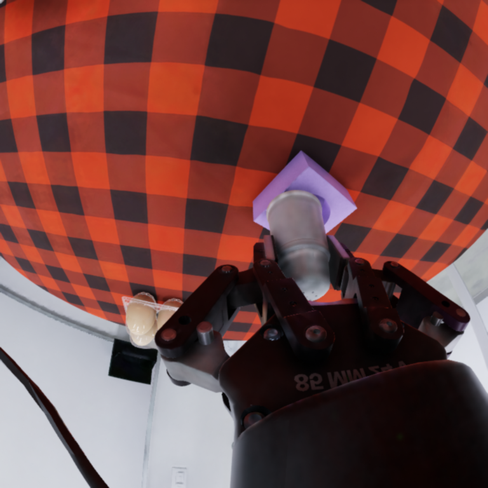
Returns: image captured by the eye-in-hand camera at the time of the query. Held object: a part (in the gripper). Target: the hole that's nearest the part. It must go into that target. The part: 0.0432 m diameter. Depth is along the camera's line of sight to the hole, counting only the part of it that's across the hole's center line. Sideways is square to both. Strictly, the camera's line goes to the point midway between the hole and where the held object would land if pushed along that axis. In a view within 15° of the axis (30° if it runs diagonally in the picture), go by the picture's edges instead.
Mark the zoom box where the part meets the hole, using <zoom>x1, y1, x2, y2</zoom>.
<zoom>190, 140, 410, 360</zoom>
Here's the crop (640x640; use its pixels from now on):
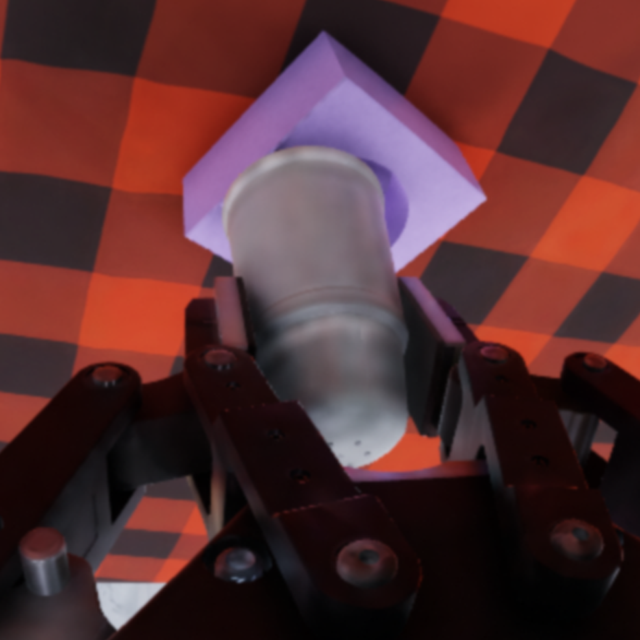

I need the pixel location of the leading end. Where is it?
(302, 208)

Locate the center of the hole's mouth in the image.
(336, 219)

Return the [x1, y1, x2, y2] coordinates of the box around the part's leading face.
[222, 144, 382, 263]

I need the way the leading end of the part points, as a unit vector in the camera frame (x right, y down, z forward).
[0.02, -0.76, 0.64]

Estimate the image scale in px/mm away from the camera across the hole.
2.6

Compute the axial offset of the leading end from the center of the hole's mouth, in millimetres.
11.5 mm

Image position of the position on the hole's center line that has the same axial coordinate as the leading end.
(343, 245)

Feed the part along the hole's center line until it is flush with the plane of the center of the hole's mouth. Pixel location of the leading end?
(296, 183)

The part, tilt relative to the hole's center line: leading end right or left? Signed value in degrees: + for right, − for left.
+2

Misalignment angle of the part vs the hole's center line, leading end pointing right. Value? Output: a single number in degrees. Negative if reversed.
+2

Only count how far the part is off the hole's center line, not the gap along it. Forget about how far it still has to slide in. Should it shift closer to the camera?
No

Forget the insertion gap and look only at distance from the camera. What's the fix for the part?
Move it away from the camera.

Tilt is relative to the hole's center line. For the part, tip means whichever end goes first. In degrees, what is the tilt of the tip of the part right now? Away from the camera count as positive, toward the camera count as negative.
-4°

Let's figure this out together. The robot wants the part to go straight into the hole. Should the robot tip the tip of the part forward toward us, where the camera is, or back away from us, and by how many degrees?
Back away from us, 4 degrees.

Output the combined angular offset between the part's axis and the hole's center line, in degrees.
4°
